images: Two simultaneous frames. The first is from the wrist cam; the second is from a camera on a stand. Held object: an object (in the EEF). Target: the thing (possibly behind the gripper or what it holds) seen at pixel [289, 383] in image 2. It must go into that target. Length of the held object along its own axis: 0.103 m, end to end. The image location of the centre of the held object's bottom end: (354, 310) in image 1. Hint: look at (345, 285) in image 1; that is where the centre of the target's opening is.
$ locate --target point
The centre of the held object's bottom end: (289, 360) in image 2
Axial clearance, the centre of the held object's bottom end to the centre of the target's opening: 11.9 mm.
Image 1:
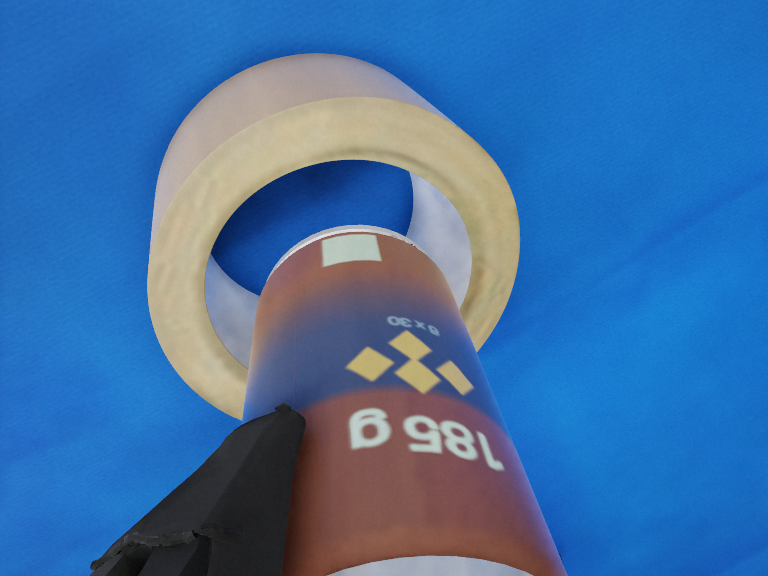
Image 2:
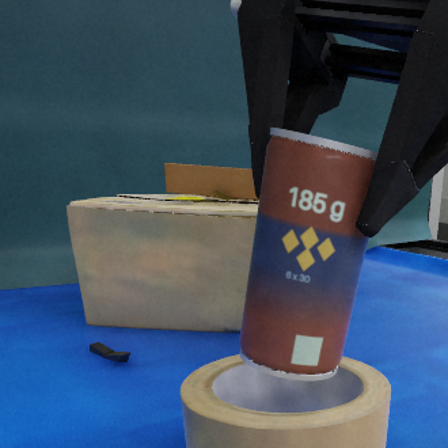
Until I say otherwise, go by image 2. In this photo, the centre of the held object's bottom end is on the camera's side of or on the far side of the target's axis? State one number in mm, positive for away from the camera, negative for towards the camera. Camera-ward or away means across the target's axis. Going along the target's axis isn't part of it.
1.2
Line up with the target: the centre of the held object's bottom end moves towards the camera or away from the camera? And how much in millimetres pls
1.2 mm towards
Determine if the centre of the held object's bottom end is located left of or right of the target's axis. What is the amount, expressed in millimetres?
0.0 mm
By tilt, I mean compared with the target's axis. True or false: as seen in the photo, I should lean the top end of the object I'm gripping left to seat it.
True
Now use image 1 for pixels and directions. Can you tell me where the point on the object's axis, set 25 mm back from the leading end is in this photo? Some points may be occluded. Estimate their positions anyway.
(362, 364)
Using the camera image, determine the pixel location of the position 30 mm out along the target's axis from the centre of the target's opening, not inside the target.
(373, 345)
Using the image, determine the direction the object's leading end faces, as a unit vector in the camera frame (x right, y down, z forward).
[-0.11, -0.48, 0.87]
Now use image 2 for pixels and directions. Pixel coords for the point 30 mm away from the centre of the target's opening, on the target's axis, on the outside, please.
(288, 327)
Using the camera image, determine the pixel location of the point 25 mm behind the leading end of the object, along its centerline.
(297, 313)
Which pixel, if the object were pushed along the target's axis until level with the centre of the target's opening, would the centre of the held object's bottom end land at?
(289, 382)
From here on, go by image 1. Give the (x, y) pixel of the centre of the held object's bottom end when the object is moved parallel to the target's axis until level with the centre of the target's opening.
(345, 289)
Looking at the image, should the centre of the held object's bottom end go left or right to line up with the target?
Right
